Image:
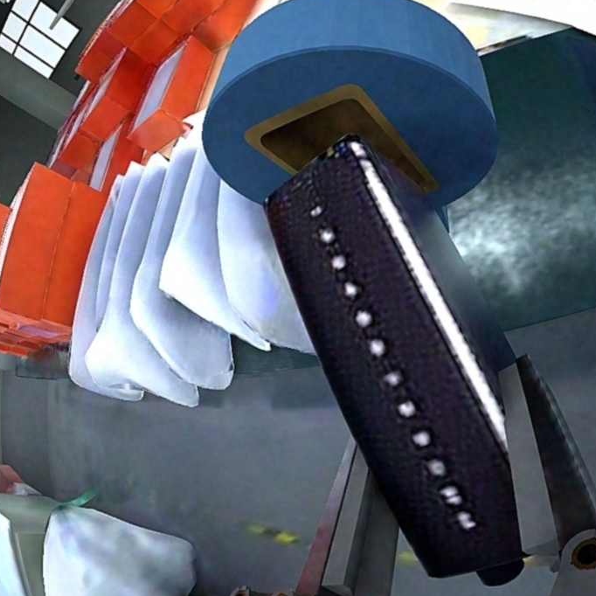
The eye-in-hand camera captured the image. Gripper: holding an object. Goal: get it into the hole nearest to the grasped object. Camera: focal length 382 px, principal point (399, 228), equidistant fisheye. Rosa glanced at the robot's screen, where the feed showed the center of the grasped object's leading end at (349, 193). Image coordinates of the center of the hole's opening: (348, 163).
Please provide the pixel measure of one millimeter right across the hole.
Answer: 2.2

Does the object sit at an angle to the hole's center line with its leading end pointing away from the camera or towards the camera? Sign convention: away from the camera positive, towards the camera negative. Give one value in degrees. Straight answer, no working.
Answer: 4

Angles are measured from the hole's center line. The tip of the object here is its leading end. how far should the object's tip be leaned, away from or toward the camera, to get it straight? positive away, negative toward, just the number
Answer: -4°

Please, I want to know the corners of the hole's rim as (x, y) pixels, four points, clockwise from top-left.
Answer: (253, 139), (353, 95), (430, 185), (346, 207)

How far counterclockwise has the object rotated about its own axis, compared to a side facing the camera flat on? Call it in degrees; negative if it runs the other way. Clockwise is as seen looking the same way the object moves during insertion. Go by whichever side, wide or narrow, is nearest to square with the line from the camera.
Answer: 20

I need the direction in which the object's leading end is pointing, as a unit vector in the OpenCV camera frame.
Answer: [-0.43, -0.82, 0.38]

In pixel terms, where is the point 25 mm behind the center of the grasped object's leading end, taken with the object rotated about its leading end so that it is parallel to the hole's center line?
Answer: (347, 247)

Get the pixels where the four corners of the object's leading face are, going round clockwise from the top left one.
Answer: (256, 202), (350, 127), (421, 187), (348, 236)

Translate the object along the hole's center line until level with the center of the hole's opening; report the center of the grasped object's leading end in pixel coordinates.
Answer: (350, 166)

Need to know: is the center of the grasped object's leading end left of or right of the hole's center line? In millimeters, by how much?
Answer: 0.6 mm right

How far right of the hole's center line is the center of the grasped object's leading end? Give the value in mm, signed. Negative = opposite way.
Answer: 0.6

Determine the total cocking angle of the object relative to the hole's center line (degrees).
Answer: 24

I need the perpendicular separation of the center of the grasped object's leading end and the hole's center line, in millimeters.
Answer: 3.0
